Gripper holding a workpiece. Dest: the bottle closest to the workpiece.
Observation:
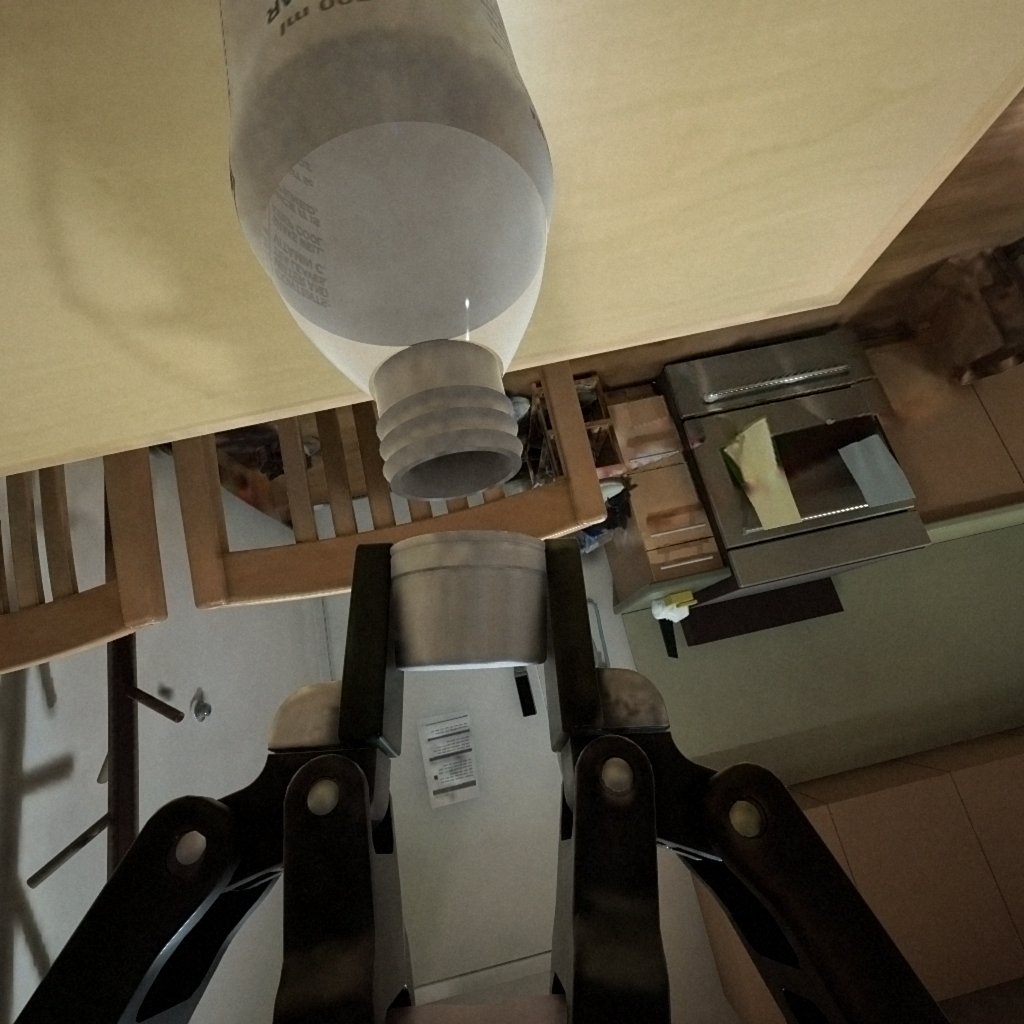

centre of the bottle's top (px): (457, 476)
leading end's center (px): (469, 550)
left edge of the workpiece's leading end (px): (390, 554)
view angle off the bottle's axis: 68 deg
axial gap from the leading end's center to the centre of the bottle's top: 11.1 mm
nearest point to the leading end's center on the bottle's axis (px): (468, 532)
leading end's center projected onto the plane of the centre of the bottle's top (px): (459, 501)

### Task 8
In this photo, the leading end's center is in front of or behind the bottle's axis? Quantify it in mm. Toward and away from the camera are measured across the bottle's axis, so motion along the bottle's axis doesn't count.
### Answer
14.3 mm behind

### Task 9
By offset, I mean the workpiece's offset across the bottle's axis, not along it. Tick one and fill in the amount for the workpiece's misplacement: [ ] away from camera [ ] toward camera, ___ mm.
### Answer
Away from camera, 14.3 mm

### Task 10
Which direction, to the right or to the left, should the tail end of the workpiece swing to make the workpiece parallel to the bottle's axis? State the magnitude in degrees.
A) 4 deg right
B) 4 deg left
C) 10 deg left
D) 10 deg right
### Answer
D

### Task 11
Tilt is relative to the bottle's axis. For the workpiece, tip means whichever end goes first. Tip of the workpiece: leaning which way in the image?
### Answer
Right
